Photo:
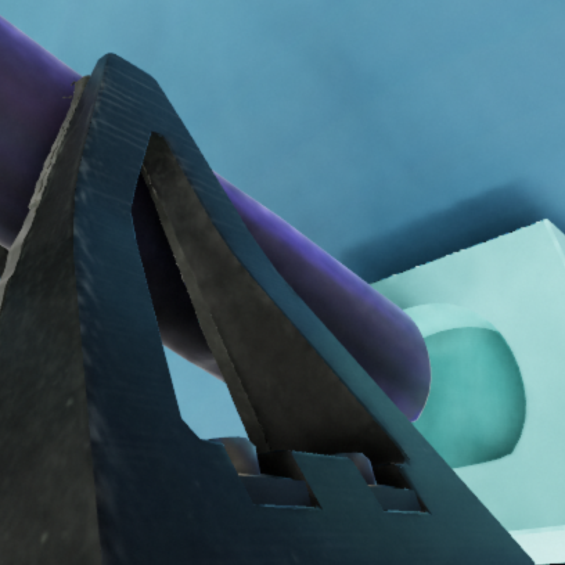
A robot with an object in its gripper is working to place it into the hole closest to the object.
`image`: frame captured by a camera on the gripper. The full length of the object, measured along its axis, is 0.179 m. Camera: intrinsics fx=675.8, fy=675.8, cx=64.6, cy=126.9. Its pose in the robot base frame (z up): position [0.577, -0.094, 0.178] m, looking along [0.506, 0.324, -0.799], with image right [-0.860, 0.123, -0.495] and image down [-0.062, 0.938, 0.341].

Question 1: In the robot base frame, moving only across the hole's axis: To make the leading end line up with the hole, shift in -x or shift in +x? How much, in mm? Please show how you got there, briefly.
Move down in the image ≈ -4.4 mm, along [0.33, 0.72, 0.61]
Move away from the camera ≈ -12.0 mm, along [0.82, 0.10, -0.57]
x: -4.4 × 0.33 + -12.0 × 0.82 = -11.3 mm
Final answer: -x, 11.3 mm
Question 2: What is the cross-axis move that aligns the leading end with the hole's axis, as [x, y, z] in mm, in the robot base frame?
[-11.2, -4.3, 4.1]
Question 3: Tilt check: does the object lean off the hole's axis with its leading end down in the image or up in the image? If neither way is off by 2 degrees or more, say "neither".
Down
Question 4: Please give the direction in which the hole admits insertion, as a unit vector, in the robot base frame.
[-0.47, 0.68, -0.56]
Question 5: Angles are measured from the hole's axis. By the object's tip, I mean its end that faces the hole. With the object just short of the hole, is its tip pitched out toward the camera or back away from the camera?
Out toward the camera
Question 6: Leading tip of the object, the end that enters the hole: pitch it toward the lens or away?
Away
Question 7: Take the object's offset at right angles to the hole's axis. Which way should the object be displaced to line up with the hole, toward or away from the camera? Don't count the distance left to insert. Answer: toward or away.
toward
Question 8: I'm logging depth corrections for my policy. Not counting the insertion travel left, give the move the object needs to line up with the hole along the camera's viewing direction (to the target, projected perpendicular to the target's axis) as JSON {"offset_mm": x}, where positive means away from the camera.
{"offset_mm": -12.0}
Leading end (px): (361, 373)
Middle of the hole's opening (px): (428, 388)
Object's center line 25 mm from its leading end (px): (292, 327)
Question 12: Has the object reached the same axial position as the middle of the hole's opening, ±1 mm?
No
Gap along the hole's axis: 4.7 mm
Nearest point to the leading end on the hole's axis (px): (416, 381)
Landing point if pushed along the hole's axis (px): (373, 379)
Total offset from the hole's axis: 12.7 mm
